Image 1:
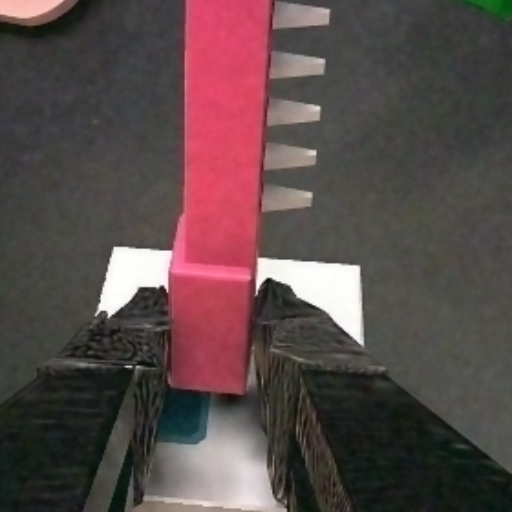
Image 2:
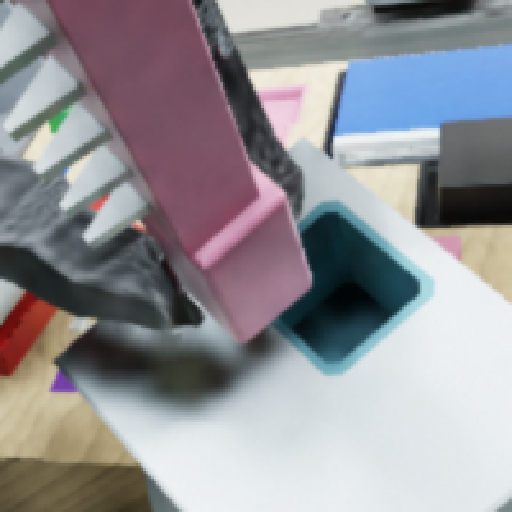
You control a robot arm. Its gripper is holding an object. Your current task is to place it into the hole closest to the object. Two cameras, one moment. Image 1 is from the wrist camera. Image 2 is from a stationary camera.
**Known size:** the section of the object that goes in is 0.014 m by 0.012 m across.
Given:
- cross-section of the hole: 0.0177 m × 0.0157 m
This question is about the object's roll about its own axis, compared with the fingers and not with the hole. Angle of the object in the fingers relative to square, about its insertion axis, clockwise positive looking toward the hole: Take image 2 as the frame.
+5°

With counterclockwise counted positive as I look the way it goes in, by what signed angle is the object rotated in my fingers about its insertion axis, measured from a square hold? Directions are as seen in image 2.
-5°

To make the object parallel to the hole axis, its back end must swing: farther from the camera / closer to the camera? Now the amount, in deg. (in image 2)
1° farther

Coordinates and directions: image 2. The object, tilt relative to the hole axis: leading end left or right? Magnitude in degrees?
1° left

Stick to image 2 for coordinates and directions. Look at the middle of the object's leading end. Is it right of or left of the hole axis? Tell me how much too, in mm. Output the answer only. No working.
10 mm left

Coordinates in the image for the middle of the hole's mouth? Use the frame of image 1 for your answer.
[155, 389]

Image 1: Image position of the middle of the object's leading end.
[212, 361]

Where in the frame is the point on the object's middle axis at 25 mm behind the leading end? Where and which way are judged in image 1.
[215, 236]

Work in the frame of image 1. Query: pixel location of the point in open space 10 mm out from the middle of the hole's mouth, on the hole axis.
[155, 347]

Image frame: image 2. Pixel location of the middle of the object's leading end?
[243, 282]

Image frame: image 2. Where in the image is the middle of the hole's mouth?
[331, 285]

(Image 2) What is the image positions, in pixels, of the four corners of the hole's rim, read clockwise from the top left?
[242, 284], [330, 206], [427, 287], [332, 369]

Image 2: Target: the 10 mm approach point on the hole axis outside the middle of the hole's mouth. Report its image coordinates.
[321, 253]

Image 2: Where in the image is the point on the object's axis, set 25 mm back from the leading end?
[200, 188]

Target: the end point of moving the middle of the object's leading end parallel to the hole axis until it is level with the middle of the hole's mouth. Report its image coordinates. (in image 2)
[260, 316]

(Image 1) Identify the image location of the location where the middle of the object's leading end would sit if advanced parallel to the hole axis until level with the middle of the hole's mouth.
[210, 411]

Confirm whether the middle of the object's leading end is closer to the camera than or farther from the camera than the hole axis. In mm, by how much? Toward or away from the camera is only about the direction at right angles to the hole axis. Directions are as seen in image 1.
4 mm closer
